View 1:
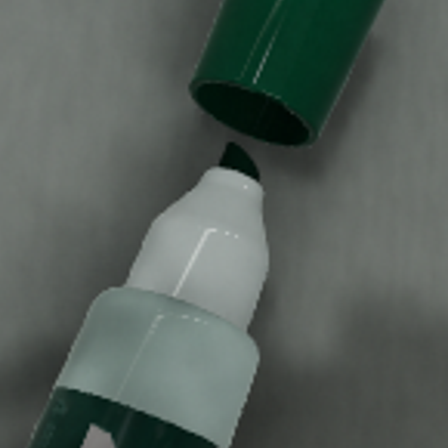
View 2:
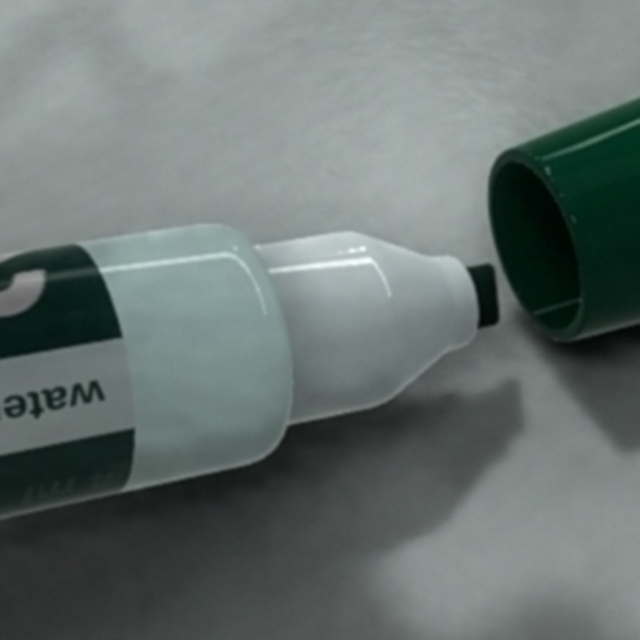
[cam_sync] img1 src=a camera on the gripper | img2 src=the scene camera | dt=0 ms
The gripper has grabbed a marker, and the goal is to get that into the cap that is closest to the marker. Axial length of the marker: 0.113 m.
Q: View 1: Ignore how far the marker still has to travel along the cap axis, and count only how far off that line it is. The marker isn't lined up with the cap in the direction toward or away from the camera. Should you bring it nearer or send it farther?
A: Nearer

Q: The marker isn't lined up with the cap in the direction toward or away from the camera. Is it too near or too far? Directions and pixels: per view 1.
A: Too far

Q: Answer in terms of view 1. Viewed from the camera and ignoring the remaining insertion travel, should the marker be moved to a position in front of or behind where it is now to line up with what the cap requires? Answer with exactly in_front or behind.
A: in_front

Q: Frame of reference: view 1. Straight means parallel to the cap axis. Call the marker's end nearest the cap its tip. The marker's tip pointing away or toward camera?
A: away

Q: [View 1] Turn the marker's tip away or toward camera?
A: toward

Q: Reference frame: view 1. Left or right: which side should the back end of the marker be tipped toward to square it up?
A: Left
